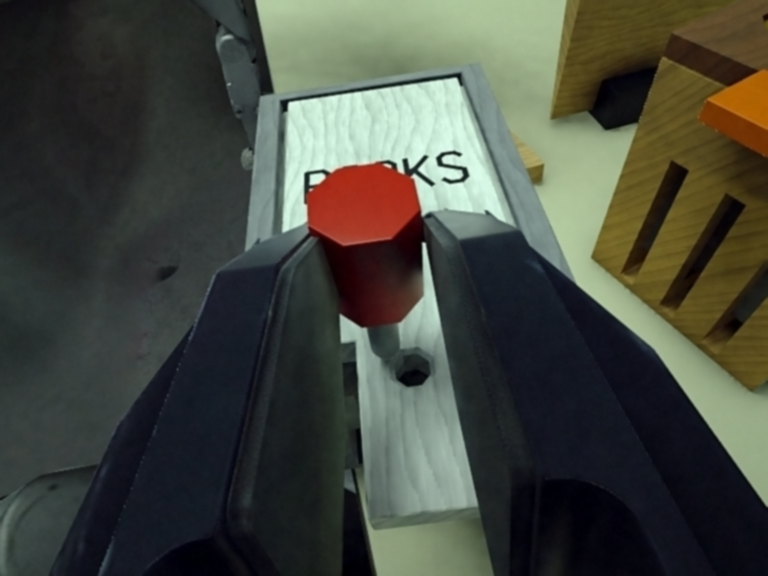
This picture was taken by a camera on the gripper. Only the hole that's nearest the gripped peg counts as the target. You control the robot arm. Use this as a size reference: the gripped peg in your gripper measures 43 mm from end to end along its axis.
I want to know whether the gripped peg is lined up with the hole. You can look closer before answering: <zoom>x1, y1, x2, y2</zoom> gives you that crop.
<zoom>290, 270, 440, 420</zoom>
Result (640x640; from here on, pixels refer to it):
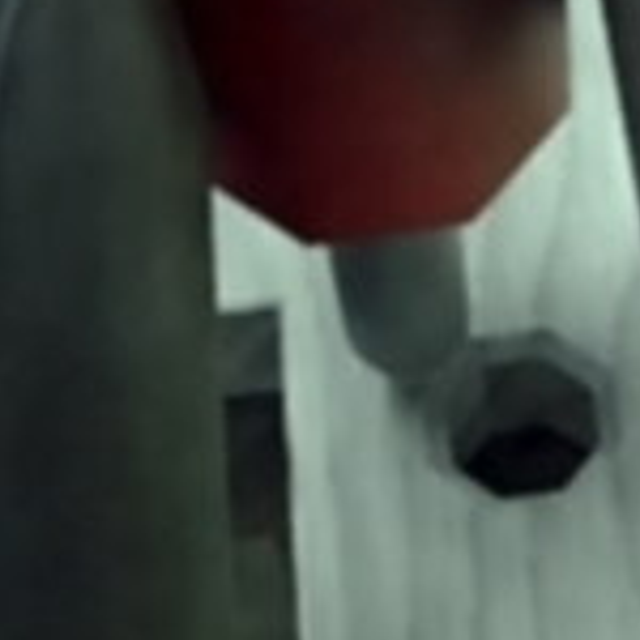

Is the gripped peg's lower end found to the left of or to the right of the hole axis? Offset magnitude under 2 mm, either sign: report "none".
Left

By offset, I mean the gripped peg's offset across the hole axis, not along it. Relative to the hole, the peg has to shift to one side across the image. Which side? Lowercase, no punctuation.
right

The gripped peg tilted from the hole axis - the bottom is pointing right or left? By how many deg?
1 degree left

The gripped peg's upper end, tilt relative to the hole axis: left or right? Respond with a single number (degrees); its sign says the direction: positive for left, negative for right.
-1

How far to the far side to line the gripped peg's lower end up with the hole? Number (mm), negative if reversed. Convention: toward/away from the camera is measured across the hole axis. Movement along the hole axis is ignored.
-4

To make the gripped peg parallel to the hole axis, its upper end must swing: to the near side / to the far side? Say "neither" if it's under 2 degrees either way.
neither

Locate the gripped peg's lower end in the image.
(413, 358)

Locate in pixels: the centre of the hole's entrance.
(520, 416)

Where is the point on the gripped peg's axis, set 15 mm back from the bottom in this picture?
(386, 189)

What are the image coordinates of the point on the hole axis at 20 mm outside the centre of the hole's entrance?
(490, 176)

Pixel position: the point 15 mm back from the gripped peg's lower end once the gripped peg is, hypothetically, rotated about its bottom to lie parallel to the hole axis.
(378, 183)

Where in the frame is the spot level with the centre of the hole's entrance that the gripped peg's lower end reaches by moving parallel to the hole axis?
(414, 361)
